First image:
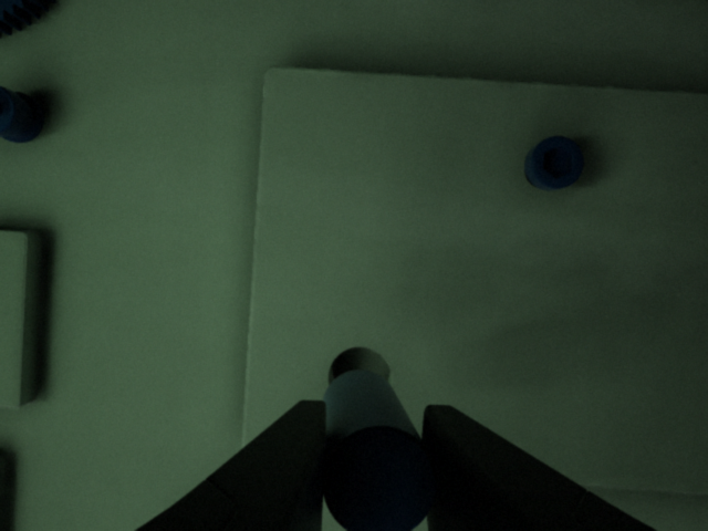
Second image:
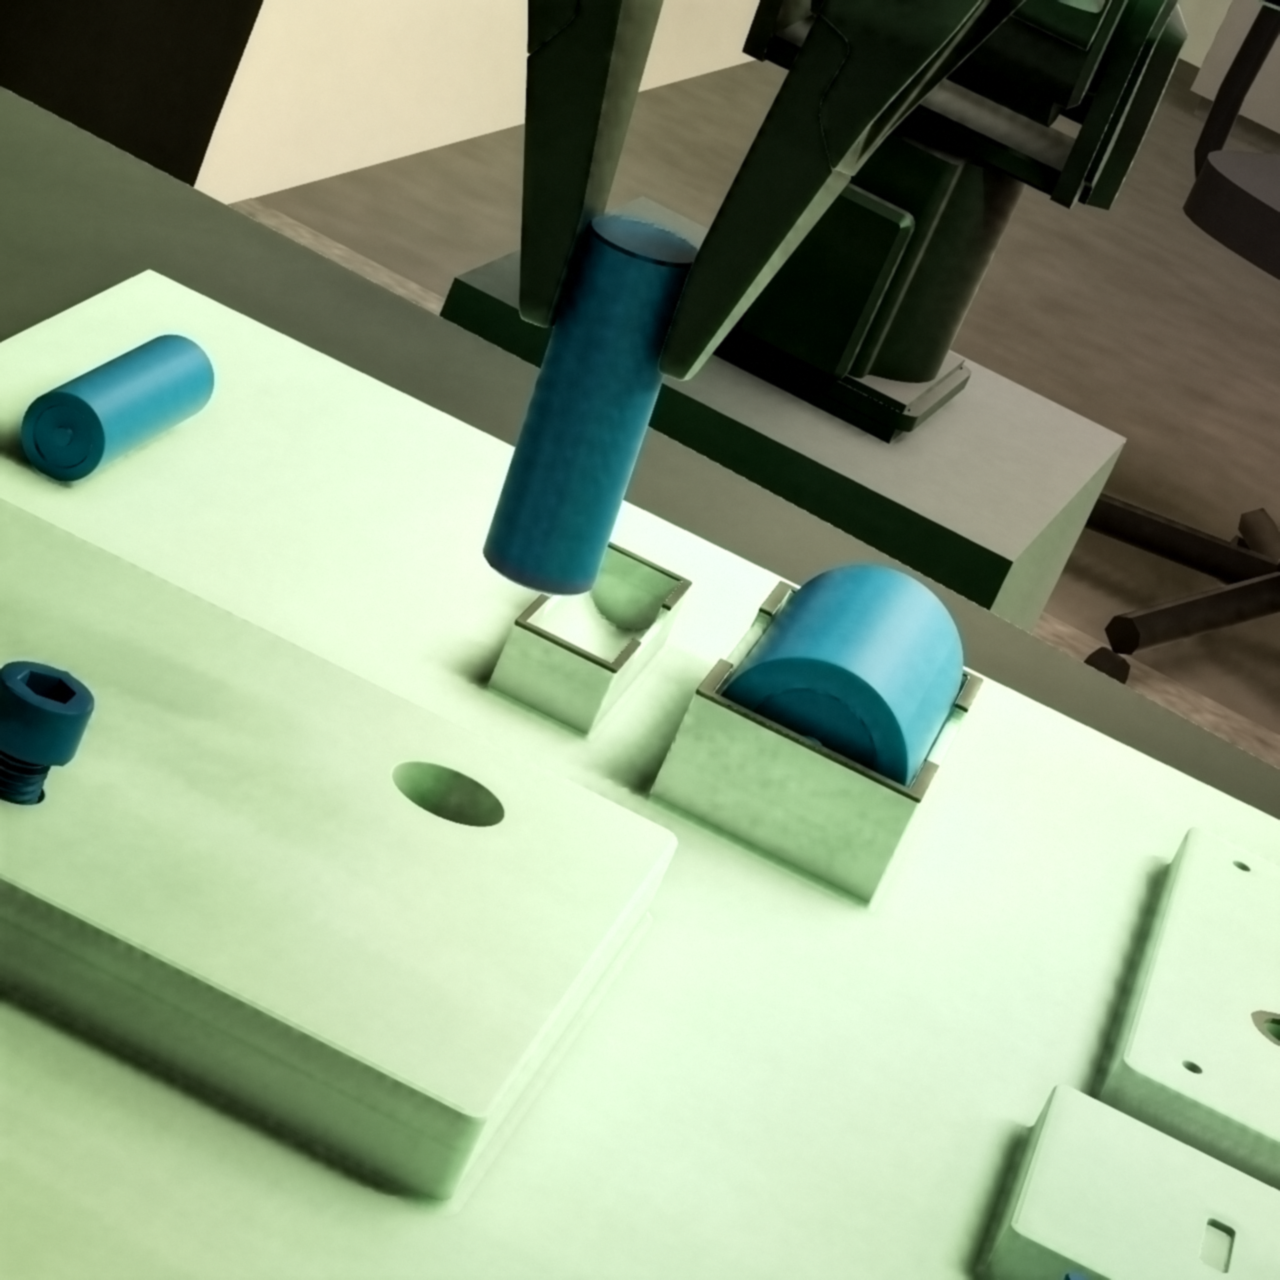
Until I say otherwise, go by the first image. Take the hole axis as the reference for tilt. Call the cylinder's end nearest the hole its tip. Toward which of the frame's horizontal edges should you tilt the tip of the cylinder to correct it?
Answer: Toward the top edge
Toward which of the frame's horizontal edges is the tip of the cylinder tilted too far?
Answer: Toward the bottom edge
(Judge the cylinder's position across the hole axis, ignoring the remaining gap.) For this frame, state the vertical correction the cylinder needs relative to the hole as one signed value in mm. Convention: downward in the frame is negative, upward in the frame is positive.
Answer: -1.9 mm
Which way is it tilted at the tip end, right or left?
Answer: left
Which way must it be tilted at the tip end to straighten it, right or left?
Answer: right
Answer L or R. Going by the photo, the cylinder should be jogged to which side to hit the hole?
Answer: L
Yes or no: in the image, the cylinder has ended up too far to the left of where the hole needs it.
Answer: No
